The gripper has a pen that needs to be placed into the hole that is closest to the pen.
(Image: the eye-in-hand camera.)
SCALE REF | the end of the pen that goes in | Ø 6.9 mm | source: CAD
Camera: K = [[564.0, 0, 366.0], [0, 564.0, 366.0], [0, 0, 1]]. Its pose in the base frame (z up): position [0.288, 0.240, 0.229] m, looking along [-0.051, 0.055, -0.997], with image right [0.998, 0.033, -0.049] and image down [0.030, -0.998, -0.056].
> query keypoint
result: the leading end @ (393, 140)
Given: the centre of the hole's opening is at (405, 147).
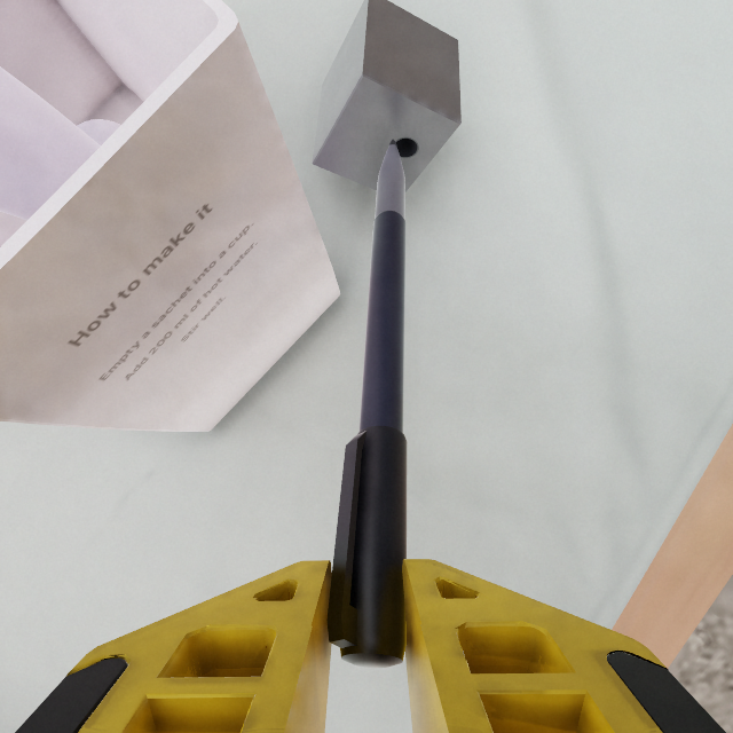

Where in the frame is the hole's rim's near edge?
(406, 138)

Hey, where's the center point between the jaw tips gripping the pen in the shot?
(367, 584)

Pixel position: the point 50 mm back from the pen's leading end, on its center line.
(388, 244)

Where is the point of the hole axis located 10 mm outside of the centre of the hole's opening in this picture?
(405, 170)

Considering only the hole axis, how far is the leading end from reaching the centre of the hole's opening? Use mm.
3 mm

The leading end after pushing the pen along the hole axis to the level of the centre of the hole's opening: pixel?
(393, 133)

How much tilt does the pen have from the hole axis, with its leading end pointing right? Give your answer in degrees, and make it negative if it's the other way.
0.0

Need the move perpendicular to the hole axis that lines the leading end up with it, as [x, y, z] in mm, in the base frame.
[4.0, -2.3, -5.2]

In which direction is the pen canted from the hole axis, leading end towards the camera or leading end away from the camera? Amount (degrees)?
away, 11.0°

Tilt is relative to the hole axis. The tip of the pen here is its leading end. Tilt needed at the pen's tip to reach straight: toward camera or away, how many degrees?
Toward, 11.0°

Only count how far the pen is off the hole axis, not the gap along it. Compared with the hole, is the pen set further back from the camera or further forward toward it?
Further forward

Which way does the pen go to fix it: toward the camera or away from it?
Away from the camera, 6 mm.

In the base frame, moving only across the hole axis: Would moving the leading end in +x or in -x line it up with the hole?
+x

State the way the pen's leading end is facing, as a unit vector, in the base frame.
[0.00, 0.82, -0.57]

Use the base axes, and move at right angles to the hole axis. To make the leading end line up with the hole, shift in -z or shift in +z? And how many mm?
-z, 5 mm
